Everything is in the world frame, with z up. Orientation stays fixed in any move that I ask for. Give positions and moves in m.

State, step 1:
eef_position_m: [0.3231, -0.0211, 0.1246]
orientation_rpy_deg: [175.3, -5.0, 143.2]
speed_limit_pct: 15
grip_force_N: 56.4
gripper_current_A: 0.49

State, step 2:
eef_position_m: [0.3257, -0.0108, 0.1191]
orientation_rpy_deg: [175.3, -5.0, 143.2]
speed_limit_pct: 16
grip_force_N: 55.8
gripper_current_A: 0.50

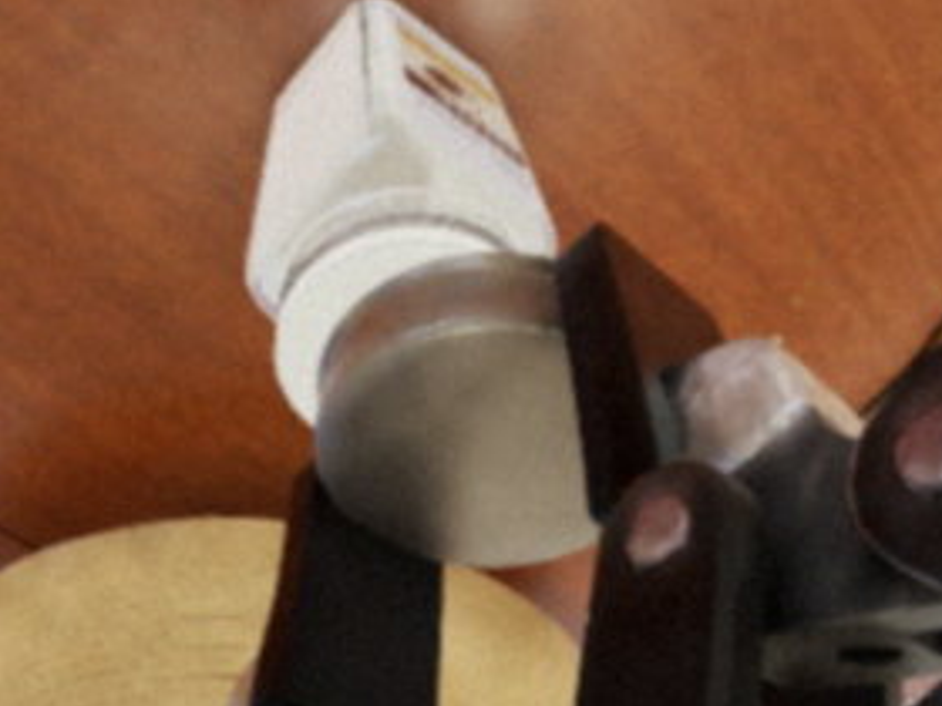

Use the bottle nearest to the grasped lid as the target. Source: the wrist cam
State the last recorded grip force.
55.8 N

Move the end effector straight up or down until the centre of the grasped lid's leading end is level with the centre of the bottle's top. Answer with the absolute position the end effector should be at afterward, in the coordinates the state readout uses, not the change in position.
[0.3257, -0.0108, 0.1050]
